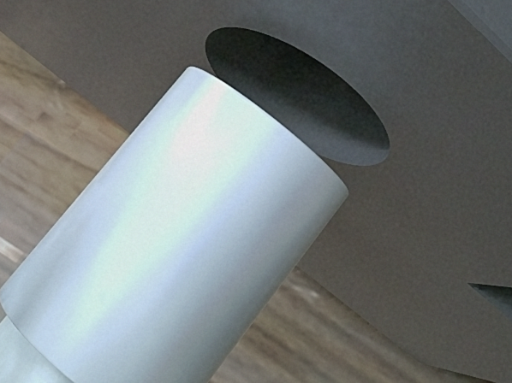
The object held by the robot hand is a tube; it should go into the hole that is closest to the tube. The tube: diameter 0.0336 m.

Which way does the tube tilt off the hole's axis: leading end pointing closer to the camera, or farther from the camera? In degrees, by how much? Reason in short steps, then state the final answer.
If it were straight, the tube would be seen about 71° from end-on
It's seen about 83° from end-on
Its tail end leans 83 - 71 = 12° farther from the camera, so its leading end points closer to the camera
Answer: Closer, 12 degrees
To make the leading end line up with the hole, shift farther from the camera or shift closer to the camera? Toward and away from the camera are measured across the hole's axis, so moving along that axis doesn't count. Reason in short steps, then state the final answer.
Leading end at (268, 131), hole at (294, 100)
Gap along the axis ≈ 6.3 mm
Pushed straight in, it lands at (288, 101)
Its miss has a component of 4.8 px farther from the camera
Scale that way ≈ 2.25 px/mm
Offset = 4.8 / 2.25 = 2.1 mm
Answer: Closer
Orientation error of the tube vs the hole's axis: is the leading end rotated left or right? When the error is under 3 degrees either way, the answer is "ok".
Right
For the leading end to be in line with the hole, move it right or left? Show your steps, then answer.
Leading end at (268, 131), hole at (294, 100)
Gap along the axis ≈ 6.3 mm
Pushed straight in, it lands at (288, 101)
Its miss has a component of 4.7 px left
Scale that way ≈ 5.98 px/mm
Offset = 4.7 / 5.98 = 0.8 mm
Answer: Right
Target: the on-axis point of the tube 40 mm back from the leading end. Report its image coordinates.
(105, 334)
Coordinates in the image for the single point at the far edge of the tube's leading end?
(263, 141)
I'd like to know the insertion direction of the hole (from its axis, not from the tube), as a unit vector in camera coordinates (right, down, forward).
[0.50, -0.74, 0.44]
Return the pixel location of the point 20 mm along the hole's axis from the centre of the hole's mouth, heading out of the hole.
(227, 199)
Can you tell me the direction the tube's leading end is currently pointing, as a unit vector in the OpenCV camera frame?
[0.61, -0.76, 0.23]
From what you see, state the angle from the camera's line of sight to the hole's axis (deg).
68 degrees
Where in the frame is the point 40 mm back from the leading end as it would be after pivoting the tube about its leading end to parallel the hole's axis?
(119, 350)
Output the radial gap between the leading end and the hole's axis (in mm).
2.3 mm
